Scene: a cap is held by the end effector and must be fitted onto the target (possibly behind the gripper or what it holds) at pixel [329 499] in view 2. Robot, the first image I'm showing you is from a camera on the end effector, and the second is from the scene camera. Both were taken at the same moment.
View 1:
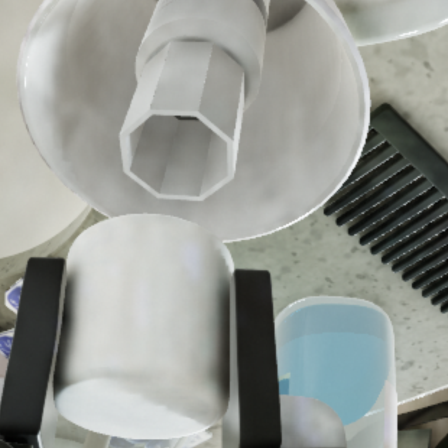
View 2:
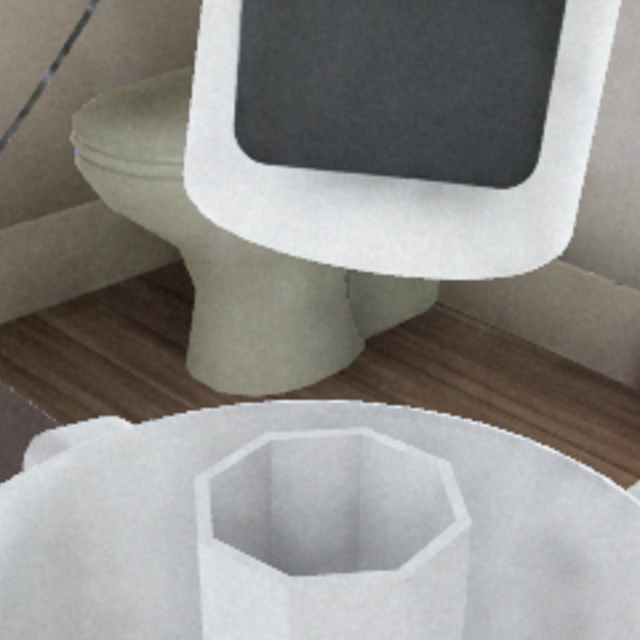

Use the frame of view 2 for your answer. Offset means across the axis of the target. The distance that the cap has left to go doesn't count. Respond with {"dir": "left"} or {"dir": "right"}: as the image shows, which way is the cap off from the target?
{"dir": "right"}
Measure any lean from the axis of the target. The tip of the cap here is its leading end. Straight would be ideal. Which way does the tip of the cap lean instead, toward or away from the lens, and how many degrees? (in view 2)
Toward the lens, 8°
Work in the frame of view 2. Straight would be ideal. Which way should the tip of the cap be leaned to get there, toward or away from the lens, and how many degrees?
Away from the lens, 8°
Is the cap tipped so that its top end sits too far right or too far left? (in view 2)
right
